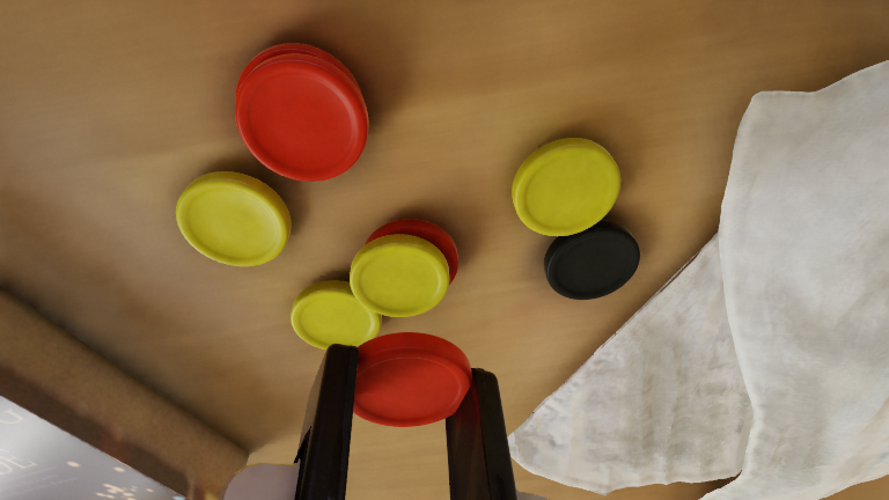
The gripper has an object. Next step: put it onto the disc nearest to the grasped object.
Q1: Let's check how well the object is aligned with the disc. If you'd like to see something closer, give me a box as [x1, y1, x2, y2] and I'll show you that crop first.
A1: [200, 110, 550, 460]
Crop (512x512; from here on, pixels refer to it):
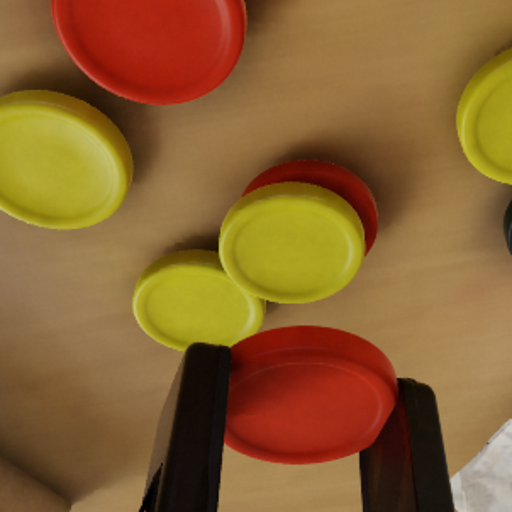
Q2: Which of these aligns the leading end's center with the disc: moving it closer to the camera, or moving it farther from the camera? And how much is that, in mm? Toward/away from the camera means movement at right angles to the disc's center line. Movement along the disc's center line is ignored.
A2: Farther, 5.5 mm
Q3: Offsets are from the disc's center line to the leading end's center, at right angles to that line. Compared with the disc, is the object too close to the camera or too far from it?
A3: Too close
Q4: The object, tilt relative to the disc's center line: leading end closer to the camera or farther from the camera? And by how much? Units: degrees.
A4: Closer, 1°
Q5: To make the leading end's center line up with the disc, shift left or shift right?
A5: Left
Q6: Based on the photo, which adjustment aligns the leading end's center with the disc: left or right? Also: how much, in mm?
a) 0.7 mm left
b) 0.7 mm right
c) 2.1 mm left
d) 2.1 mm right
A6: c
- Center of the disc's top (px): [292, 254]
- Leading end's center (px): [302, 385]
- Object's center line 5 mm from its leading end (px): [302, 410]
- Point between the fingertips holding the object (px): [300, 397]
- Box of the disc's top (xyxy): [218, 195, 365, 305]
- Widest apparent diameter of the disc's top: 147 px
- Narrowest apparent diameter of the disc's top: 109 px
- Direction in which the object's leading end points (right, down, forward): [-0.07, -0.63, 0.77]
